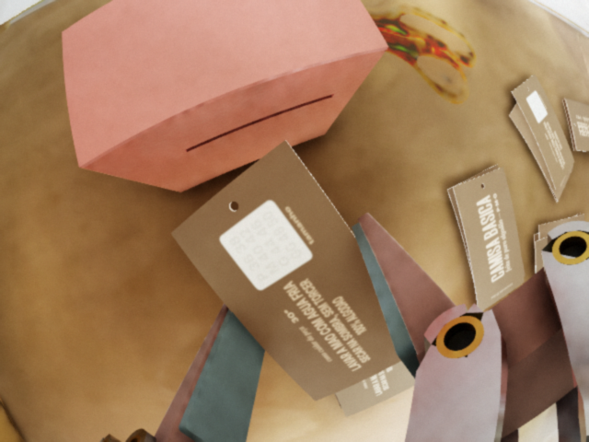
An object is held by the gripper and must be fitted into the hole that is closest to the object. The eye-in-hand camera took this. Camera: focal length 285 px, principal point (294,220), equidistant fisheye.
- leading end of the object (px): (222,189)
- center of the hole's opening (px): (260,120)
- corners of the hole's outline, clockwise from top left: (184,150), (334,93), (332,97), (186,152)
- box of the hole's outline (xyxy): [184, 93, 334, 152]
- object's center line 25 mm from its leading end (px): (269,253)
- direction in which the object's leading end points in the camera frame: [-0.59, -0.80, -0.10]
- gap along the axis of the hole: 16.2 mm
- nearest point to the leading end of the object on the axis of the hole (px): (279,165)
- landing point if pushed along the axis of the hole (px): (204,143)
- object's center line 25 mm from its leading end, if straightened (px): (252,263)
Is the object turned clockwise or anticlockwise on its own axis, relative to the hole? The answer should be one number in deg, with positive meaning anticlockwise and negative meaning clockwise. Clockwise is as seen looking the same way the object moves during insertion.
15.7
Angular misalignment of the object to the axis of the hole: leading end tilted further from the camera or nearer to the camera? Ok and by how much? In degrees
1.6° nearer
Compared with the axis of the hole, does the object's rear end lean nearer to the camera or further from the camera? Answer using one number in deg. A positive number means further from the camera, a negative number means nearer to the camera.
1.6
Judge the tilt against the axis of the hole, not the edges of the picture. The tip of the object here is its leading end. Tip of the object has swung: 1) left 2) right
1
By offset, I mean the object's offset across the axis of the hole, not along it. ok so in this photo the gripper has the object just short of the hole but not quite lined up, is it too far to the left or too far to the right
too far to the left
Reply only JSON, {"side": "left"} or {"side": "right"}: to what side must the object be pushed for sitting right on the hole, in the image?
{"side": "right"}
